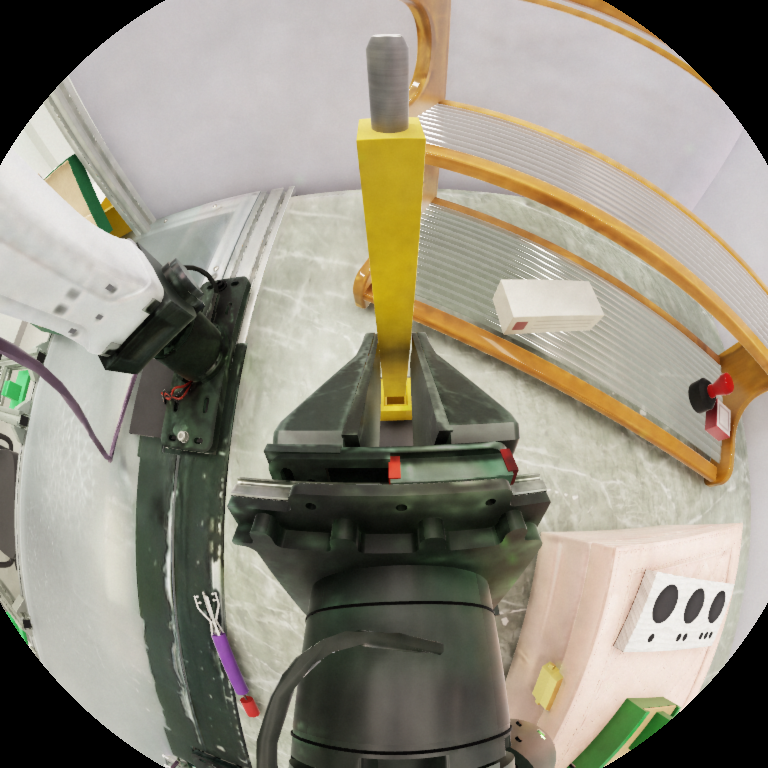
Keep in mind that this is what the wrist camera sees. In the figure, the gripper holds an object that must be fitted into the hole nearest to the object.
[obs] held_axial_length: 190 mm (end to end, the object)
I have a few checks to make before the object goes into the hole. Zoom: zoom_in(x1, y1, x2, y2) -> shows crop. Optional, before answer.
zoom_in(330, 350, 430, 450)
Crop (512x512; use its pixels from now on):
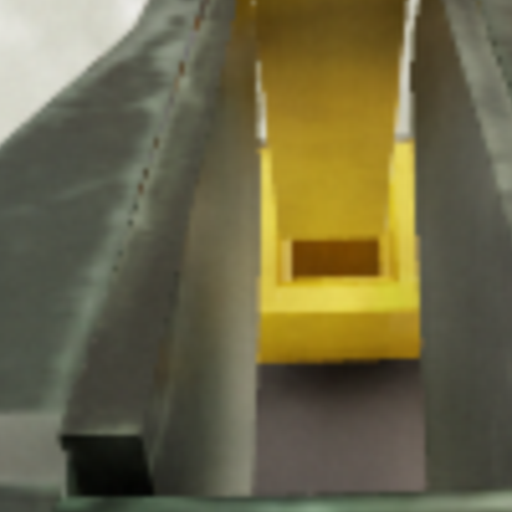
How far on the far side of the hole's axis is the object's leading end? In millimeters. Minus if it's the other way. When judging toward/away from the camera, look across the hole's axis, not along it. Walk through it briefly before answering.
Bottom at (330, 195), hole at (335, 226)
Gap along the axis ≈ 22.1 mm
Pushed straight in, it lands at (331, 245)
Its miss has a component of 19.1 px nearer to the camera
Scale that way ≈ 6.51 px/mm
Offset = 19.1 / 6.51 = 2.9 mm
Answer: -2.9
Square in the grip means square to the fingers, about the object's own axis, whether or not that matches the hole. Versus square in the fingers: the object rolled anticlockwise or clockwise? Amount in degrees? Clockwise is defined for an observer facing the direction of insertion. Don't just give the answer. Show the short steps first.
Across its bottom, its midline runs from (281, 196) to (379, 193)
Square in the fingers, that would run from (281, 196) to (379, 194)
So it's rolled about 1° anticlockwise
Answer: anticlockwise, 1°
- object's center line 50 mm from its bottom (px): (329, 33)
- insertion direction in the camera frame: [0.04, 0.35, 0.94]
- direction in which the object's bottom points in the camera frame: [0.03, 0.35, 0.94]
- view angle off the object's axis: 19°
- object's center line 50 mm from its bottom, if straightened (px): (325, 33)
